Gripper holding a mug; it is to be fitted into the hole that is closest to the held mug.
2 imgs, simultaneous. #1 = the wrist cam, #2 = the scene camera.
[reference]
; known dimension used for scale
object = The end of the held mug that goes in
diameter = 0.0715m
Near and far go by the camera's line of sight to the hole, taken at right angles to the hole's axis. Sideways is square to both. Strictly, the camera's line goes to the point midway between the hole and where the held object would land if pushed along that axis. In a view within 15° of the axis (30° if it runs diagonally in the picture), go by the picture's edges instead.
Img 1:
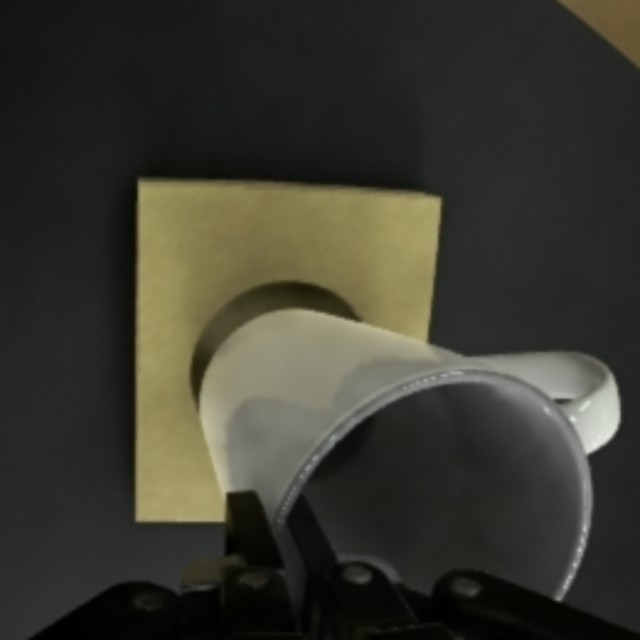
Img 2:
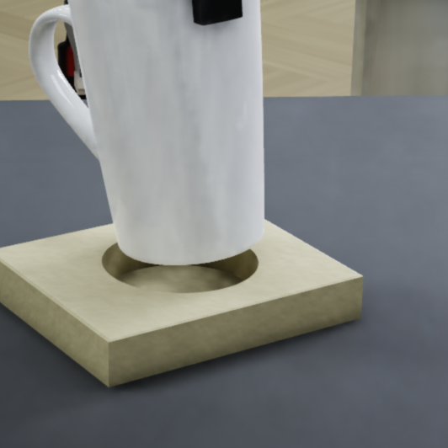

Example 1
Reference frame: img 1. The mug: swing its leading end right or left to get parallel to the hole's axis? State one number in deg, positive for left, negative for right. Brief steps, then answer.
Leading end at (289, 399)
50 mm back along its center line: (332, 442)
If it were straight, that would be at (317, 454)
The difference has a component of 18.6 px right
At about 3.19 px/mm, that's 18.6 / 3.19 = 5.8 mm
Its rear end leans asin(5.8 / 50) = 7° that way, so its leading end points left
=> -7

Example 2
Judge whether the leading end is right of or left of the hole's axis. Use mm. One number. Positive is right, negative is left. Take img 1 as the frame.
-2.9

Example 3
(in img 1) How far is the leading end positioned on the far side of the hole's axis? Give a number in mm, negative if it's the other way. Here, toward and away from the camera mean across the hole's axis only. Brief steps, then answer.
Img 1: leading end at (289, 399), hole at (285, 375)
Img 2: leading end at (191, 238), hole at (180, 260)
Let g be the gap along the axis, d the offset away from img 1's camera, and s the offset to the right in img 1
s ≈ -2.9 mm
In img 1 it looks 8.5 mm out along the axis: 0.36 g + 0.93 d + 0.01 s = 8.5
In img 2 it looks 10.2 mm out along the axis: 0.92 g + 0.35 d + 0.18 s = 10.2
Solving: g = 9.6 mm, d = 5.5 mm
=> 5.5

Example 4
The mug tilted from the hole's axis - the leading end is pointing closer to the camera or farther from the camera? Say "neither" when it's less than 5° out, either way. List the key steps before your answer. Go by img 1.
If it were straight, the mug would be seen about 23° from end-on
It's seen about 22° from end-on
Its rear end leans 23 - 22 = 1° closer to the camera, so its leading end points farther from the camera
=> neither
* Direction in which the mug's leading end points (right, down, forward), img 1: [-0.11, -0.31, 0.95]
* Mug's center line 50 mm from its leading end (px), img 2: (180, 136)
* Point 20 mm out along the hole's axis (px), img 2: (181, 220)
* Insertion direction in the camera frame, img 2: [-0.05, 0.90, 0.43]
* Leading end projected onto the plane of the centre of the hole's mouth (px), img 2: (191, 257)
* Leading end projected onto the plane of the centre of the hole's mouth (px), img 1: (285, 390)

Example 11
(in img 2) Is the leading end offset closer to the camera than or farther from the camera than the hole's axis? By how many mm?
Farther, 3.5 mm

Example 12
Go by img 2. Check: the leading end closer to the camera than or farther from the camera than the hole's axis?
Farther
